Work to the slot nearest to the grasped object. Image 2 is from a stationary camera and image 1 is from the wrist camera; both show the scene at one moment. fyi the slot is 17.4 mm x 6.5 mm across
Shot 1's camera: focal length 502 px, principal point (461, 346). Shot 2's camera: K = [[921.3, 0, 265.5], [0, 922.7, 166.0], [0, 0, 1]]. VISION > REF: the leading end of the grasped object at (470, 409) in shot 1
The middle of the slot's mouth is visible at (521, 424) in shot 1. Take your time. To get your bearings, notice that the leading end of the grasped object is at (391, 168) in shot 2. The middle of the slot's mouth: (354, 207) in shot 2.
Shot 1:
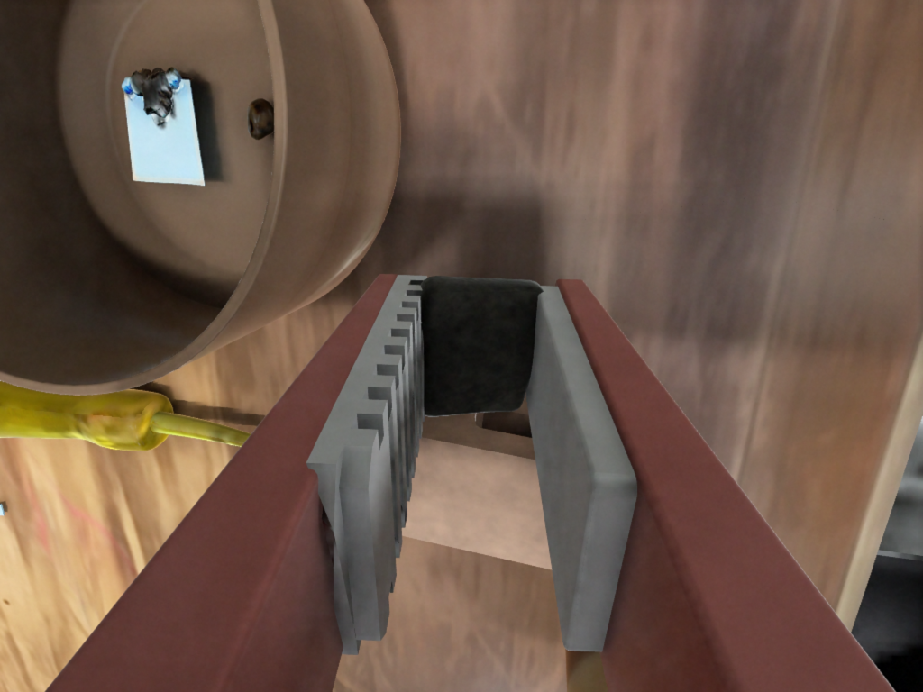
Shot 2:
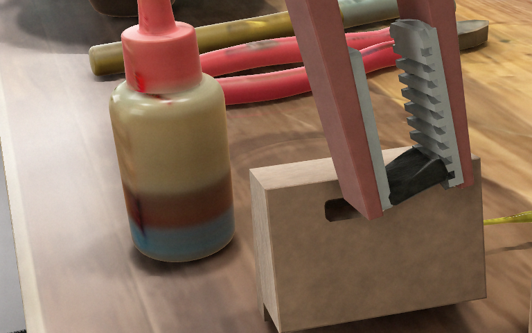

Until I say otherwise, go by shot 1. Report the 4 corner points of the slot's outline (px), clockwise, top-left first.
(477, 405), (569, 422), (569, 445), (471, 426)
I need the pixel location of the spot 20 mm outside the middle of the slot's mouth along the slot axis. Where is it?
(539, 328)
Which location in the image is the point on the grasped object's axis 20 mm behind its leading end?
(486, 291)
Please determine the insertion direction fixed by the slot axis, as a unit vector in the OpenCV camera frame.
[-0.08, 0.86, 0.51]
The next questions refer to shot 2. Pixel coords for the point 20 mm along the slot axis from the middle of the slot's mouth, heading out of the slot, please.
(376, 226)
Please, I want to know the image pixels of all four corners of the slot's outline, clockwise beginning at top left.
(323, 200), (383, 191), (385, 213), (325, 222)
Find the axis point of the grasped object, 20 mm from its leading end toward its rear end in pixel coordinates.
(416, 184)
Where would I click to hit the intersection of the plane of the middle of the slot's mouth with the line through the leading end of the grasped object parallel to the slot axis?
(379, 160)
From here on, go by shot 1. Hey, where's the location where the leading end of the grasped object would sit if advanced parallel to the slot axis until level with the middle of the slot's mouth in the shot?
(464, 462)
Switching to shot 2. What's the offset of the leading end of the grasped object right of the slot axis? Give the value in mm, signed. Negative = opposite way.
6.9
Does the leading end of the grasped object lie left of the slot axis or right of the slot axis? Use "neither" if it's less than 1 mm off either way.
right
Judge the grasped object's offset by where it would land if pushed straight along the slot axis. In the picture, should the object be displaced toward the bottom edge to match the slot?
Yes
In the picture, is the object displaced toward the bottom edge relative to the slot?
No
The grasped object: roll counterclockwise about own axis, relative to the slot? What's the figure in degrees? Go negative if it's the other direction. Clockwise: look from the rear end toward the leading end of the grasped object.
20
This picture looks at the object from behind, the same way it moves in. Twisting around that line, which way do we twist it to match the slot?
Clockwise.
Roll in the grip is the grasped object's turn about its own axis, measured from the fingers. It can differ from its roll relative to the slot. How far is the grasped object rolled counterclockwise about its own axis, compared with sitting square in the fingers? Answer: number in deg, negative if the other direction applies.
11
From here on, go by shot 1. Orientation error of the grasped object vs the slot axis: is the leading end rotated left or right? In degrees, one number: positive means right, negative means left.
-1
